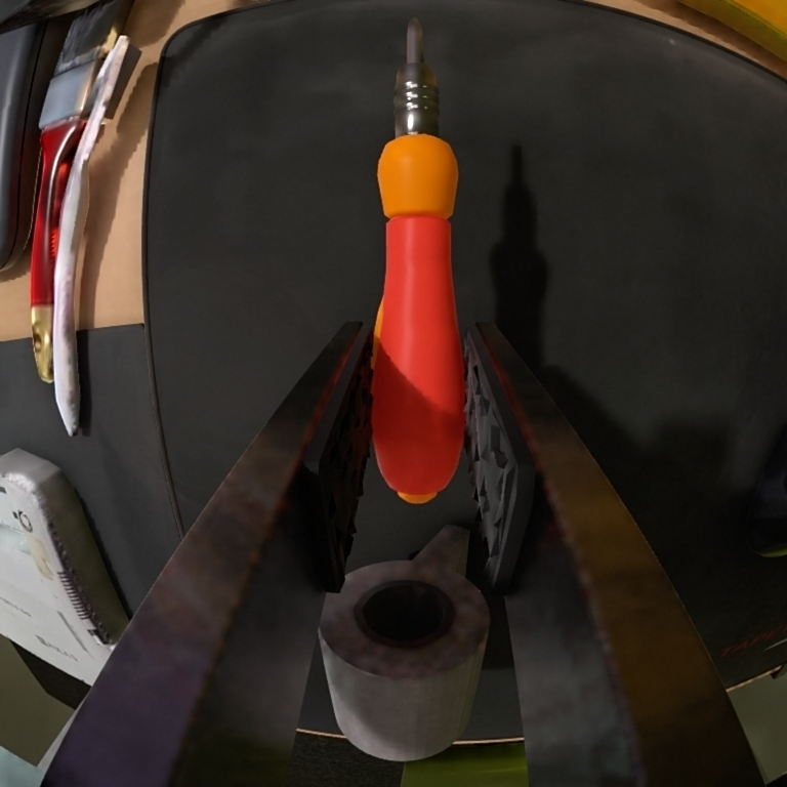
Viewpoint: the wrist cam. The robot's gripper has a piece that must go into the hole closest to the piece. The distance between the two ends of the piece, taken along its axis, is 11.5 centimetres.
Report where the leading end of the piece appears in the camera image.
[417, 499]

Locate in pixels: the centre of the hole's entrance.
[403, 611]

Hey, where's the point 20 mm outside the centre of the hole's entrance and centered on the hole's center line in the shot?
[403, 559]

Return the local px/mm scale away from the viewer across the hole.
2.3

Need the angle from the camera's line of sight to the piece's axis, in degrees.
60.6 deg

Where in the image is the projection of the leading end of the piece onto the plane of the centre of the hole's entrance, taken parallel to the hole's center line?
[414, 618]

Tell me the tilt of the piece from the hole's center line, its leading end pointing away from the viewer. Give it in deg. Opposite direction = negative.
-0.4

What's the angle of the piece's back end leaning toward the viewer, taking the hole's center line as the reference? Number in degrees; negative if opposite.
-0.4

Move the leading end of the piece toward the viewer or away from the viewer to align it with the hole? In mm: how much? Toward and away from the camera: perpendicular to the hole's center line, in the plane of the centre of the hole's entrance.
Away, 3.0 mm
